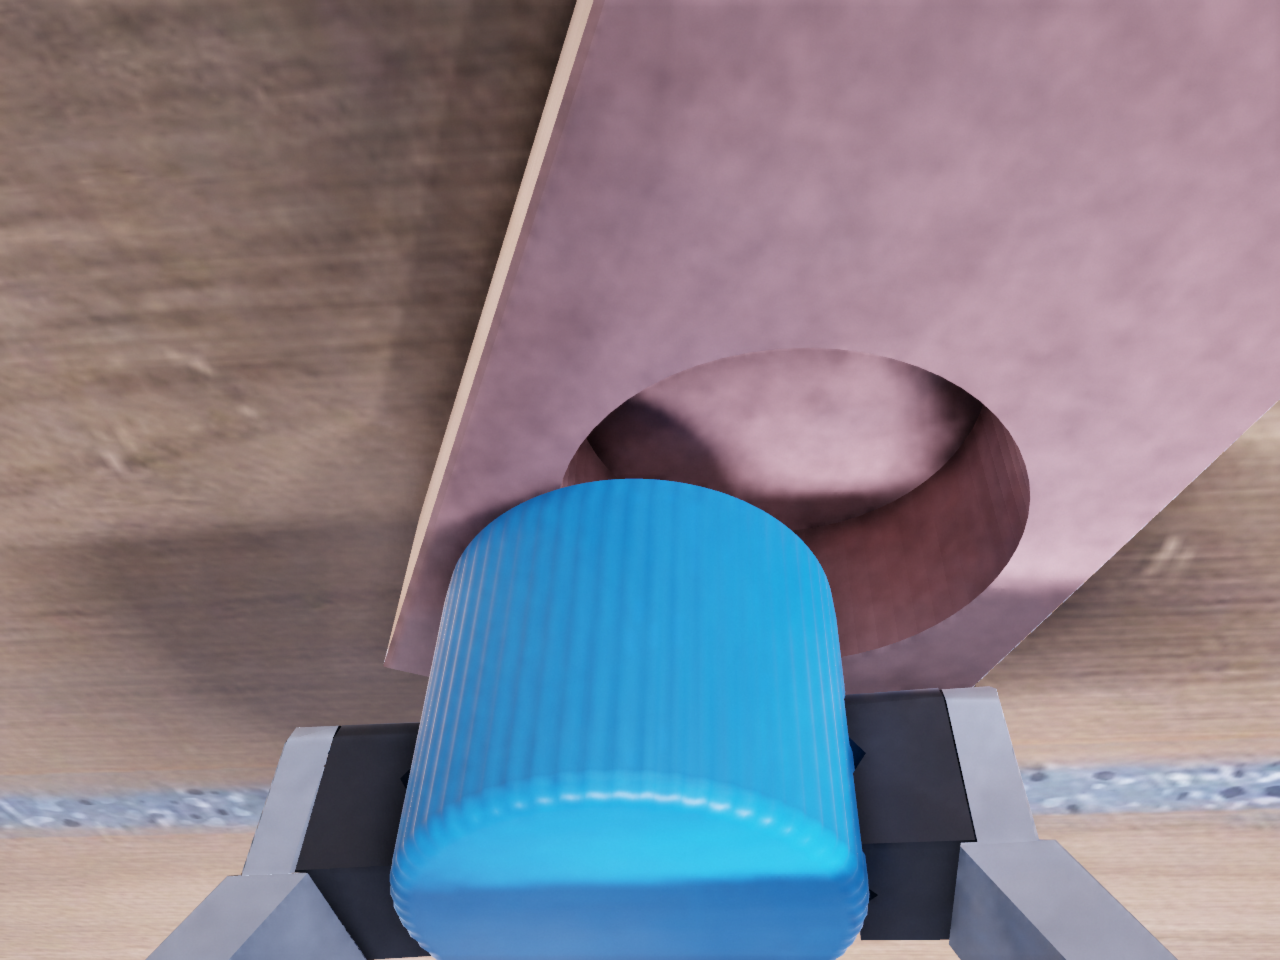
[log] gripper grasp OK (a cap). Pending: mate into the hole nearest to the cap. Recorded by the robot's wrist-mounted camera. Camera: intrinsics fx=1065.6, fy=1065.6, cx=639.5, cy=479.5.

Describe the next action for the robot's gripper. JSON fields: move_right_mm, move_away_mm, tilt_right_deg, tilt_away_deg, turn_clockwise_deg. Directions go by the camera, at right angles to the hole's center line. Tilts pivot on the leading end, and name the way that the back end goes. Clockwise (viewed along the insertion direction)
{"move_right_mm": 15.5, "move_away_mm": -12.7, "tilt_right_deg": -1, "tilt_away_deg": 4, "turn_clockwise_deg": 0}
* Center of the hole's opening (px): (788, 529)
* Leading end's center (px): (639, 621)
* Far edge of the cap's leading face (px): (648, 734)
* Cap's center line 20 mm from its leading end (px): (633, 783)
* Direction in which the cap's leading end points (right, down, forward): [0.03, -0.67, 0.74]
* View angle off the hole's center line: 49°
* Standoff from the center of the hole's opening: 2 mm
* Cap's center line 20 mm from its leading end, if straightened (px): (631, 791)
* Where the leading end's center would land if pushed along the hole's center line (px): (640, 607)
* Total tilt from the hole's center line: 4°
